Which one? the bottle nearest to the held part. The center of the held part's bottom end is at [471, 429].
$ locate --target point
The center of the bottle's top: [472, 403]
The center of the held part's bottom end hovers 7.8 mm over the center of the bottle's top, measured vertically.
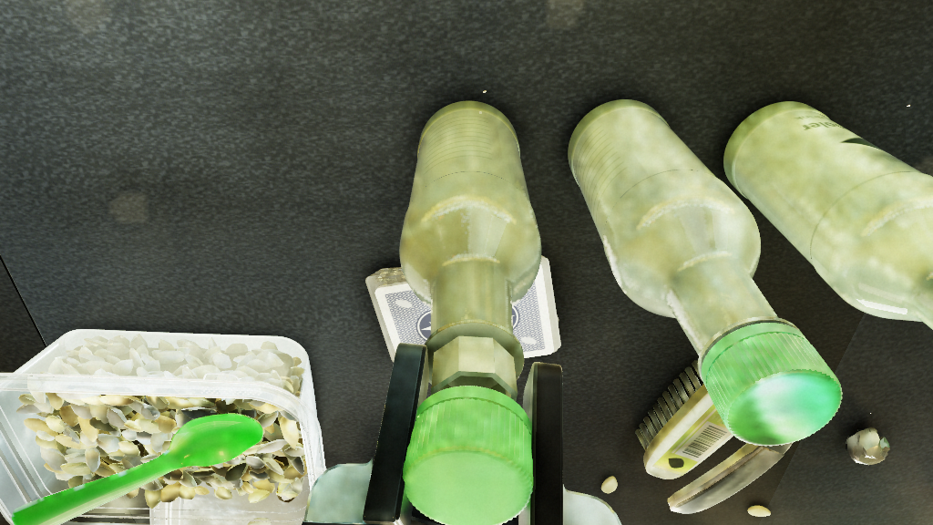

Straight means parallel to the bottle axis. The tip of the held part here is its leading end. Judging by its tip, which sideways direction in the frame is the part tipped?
Right

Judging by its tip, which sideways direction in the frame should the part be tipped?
Left

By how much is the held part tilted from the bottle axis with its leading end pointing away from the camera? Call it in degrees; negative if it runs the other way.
1.9

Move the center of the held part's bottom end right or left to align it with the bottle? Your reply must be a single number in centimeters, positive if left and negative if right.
-0.02

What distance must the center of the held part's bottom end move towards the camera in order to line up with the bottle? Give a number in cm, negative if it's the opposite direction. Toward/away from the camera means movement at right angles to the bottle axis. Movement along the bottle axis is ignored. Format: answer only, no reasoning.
-0.01

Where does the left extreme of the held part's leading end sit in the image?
[413, 426]

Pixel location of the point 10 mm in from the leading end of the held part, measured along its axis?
[468, 467]

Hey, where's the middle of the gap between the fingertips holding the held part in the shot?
[477, 369]

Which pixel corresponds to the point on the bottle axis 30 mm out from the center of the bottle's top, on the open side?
[474, 524]

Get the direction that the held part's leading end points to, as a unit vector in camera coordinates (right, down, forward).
[0.08, -0.51, 0.86]

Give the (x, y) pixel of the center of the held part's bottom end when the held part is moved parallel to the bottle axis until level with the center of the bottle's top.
[471, 403]
